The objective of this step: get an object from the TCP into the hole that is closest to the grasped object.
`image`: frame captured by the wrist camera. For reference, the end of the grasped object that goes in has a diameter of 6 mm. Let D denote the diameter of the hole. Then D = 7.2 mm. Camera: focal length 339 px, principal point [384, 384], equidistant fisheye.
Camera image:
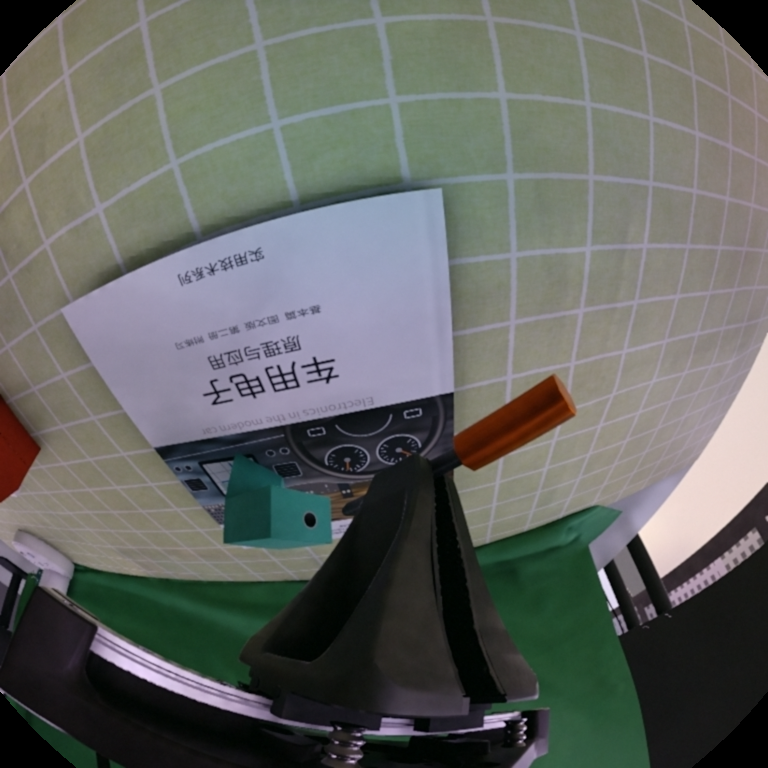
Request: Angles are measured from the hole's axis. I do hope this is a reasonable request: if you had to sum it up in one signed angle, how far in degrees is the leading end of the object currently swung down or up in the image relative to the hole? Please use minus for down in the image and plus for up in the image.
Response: -7°

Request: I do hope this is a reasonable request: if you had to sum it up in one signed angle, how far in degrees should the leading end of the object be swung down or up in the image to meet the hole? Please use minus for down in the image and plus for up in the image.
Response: +7°

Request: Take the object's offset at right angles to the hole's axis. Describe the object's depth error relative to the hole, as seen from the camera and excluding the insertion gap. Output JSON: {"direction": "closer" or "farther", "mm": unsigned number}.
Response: {"direction": "closer", "mm": 3}

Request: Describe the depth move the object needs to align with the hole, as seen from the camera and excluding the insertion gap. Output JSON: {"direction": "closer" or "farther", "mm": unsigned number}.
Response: {"direction": "farther", "mm": 3}

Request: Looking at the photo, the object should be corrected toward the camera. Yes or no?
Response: No

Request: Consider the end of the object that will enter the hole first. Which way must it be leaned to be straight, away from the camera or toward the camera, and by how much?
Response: Toward the camera, 7°
